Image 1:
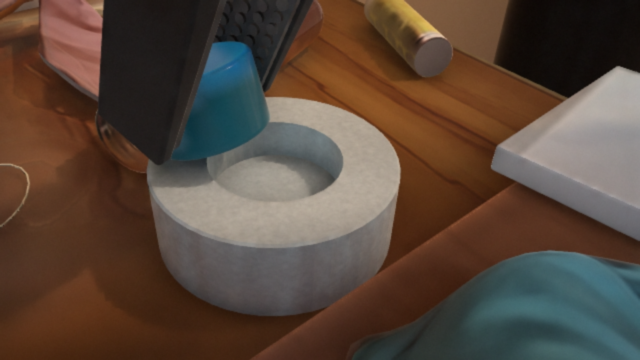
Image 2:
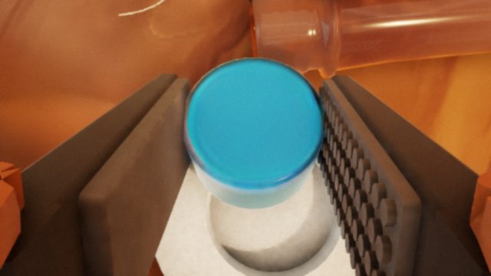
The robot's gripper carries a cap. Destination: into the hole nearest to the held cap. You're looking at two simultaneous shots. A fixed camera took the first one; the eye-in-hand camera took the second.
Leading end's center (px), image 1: (214, 132)
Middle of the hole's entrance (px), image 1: (275, 158)
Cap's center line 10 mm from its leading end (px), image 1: (202, 99)
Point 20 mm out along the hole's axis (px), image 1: (275, 95)
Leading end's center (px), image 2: (253, 149)
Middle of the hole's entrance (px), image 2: (274, 211)
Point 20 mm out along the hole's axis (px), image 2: (280, 217)
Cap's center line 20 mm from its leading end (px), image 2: (253, 117)
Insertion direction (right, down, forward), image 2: [0.00, 0.09, 1.00]
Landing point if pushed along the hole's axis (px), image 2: (253, 151)
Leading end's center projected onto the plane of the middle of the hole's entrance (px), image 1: (215, 148)
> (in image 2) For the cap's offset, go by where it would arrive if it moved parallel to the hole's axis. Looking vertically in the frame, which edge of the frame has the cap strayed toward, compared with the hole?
The top edge
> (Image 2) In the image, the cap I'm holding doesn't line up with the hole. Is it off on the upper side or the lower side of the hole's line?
upper
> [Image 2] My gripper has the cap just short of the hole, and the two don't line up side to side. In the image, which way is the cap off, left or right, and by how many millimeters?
Left, 5.8 mm
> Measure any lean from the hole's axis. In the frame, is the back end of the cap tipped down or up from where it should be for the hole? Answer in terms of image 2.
up
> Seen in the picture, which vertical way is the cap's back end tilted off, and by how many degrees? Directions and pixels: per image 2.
Up, 17°
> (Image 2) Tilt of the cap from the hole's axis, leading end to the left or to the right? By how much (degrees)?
Right, 1 degree
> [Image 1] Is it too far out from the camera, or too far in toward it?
Too far out from the camera, 5.7 mm.
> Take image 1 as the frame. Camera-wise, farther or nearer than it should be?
Farther
